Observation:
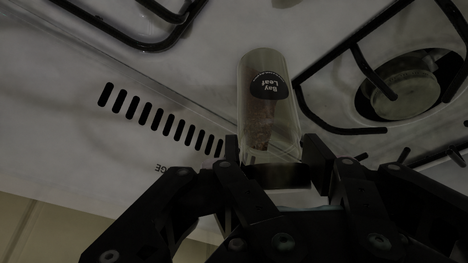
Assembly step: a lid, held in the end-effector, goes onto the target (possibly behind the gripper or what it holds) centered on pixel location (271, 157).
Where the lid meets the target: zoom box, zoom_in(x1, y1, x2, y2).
zoom_in(200, 110, 310, 220)
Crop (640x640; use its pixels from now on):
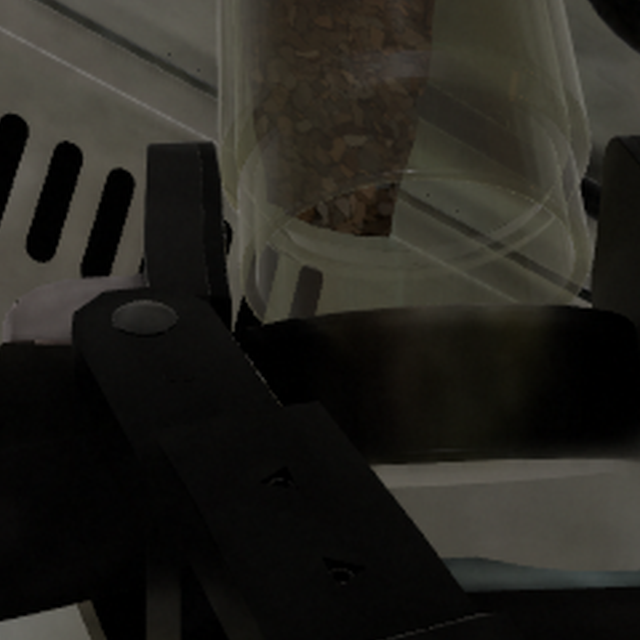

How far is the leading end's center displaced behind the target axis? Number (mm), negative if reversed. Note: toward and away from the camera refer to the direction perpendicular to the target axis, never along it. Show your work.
Leading end at [416, 336], target at [414, 277]
Gap along the axis ≈ 10.1 mm
Pushed straight on, it lands at [408, 255]
Its miss has a component of 22.6 px toward the viewer
Scale that way ≈ 5.09 px/mm
Offset = 22.6 / 5.09 = 4.4 mm
Final answer: -4.4

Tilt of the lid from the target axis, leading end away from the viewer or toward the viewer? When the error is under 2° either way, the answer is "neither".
Toward
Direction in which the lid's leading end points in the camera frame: [-0.04, -0.96, 0.27]
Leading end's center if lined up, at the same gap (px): [422, 358]
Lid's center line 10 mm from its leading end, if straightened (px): [425, 424]
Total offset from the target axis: 4.5 mm
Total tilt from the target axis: 23°
